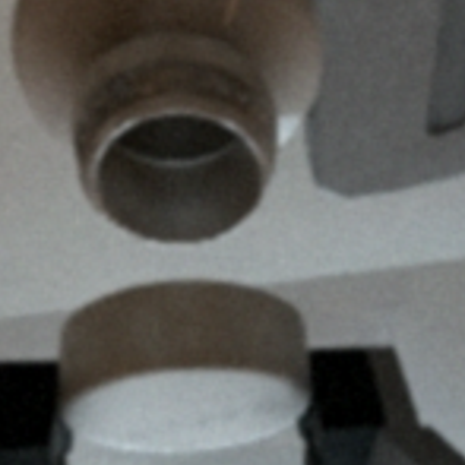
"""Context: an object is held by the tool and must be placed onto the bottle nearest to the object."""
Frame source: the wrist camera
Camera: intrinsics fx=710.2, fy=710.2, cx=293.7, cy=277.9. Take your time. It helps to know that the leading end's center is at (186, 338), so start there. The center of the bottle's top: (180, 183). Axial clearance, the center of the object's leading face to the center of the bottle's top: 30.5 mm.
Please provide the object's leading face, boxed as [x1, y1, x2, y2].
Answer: [60, 277, 304, 384]
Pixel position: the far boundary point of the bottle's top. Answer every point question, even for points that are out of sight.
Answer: (184, 248)
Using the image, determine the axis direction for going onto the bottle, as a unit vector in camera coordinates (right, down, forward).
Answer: [-0.15, -0.74, 0.66]
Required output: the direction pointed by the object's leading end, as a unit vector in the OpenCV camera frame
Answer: [-0.10, -0.86, 0.50]
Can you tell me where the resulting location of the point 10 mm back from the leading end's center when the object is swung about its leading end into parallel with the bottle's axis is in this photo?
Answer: (189, 390)
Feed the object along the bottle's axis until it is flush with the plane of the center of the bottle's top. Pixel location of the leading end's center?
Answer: (178, 210)
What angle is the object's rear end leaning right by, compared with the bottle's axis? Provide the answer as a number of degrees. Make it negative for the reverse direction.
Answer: -1
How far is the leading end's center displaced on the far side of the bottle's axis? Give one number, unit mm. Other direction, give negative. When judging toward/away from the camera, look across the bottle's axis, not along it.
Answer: 6
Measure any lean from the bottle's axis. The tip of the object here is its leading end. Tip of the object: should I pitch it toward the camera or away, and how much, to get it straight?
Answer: Away, 12°
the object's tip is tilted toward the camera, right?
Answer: yes
